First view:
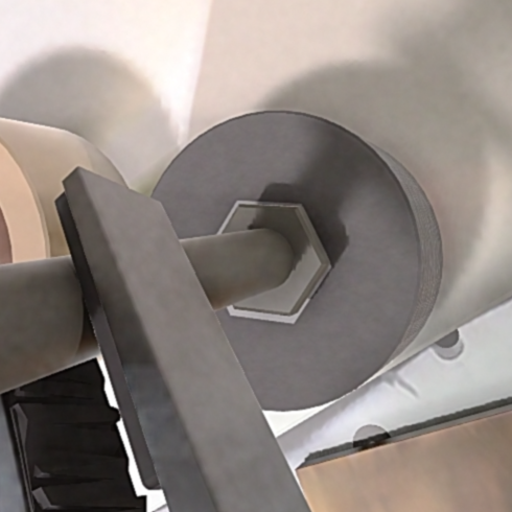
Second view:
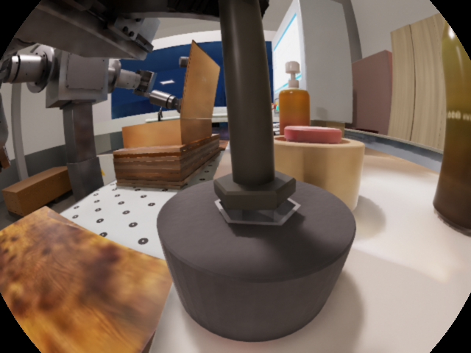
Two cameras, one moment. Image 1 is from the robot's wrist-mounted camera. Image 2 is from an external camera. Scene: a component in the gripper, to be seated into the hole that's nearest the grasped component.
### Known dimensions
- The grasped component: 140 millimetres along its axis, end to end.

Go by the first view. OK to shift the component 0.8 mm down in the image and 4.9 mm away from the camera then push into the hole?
Not yet. Swing the component's tail end 3° up in the image, pivoting on its leading end. Then make that move, and guide it straight in.
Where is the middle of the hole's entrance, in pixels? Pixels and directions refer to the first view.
(264, 260)
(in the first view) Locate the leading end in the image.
(272, 257)
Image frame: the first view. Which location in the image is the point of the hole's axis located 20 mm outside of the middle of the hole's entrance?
(237, 262)
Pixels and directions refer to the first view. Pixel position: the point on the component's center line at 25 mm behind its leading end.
(239, 264)
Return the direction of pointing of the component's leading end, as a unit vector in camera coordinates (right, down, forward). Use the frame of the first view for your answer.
[0.43, -0.05, 0.90]
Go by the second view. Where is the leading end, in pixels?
(254, 194)
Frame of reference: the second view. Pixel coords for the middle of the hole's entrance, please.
(257, 203)
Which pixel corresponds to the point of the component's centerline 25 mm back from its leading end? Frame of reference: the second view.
(251, 133)
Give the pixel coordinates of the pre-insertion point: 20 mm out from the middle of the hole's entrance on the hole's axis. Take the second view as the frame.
(258, 160)
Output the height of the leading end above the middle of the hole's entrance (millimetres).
6.6
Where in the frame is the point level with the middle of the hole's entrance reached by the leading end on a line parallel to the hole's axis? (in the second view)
(254, 208)
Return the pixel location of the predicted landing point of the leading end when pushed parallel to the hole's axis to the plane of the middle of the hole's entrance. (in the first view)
(280, 256)
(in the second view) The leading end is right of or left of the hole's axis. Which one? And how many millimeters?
1.2 mm left
